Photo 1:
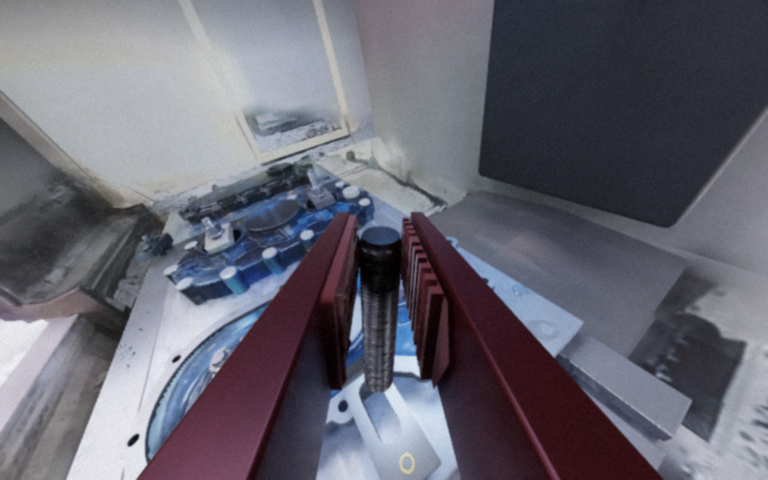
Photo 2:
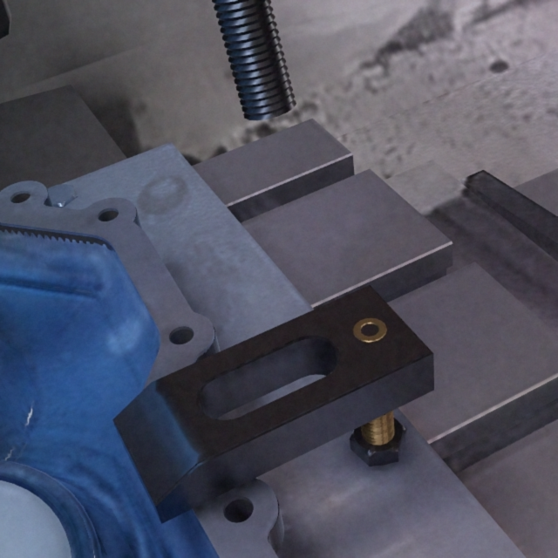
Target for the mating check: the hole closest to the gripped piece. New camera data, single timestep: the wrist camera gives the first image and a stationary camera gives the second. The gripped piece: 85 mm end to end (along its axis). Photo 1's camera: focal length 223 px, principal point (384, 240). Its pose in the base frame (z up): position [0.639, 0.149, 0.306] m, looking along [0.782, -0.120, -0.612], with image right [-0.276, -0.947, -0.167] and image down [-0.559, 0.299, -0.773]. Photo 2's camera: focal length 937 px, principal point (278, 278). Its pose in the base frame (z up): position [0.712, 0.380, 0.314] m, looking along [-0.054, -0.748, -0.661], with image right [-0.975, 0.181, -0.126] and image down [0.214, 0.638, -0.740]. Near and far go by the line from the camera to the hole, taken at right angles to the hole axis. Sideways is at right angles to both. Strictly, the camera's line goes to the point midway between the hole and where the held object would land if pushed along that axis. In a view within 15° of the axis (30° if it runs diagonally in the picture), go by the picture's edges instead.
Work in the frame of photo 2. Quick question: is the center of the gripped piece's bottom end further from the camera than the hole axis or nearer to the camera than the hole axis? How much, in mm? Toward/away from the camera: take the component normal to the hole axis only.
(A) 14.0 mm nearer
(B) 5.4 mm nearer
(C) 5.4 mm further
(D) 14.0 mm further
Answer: D

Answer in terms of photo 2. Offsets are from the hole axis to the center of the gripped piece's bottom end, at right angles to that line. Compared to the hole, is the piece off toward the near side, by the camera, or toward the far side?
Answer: Toward the far side, 14.0 mm.

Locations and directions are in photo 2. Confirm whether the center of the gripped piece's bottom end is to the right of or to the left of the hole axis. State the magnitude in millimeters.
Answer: Right, 13.4 mm

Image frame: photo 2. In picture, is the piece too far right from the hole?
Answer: Yes

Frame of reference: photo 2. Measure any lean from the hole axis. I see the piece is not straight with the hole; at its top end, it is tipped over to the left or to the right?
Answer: It is tipped to the left.

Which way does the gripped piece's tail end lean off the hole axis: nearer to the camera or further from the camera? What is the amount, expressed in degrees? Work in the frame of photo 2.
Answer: Further, 12°

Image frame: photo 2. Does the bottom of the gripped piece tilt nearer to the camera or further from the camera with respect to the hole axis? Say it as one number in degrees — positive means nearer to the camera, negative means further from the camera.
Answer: 12
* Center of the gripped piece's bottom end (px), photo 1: (378, 377)
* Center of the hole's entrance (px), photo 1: (378, 408)
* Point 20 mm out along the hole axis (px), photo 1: (374, 400)
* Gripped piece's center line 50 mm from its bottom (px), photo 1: (379, 310)
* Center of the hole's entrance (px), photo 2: (270, 376)
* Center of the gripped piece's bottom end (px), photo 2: (269, 109)
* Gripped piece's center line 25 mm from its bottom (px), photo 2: (246, 19)
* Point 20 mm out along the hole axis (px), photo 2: (261, 332)
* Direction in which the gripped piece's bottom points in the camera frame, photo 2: [0.24, 0.84, 0.49]
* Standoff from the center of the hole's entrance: 89.8 mm
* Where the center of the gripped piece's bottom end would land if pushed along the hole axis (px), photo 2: (305, 338)
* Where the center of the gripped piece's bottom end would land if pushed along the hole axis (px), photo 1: (399, 423)

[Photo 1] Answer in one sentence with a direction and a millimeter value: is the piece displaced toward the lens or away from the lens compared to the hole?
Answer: It is displaced 17.4 mm toward the lens.

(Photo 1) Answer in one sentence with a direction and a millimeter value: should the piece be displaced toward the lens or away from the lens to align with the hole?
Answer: It should be displaced 17.4 mm away from the lens.
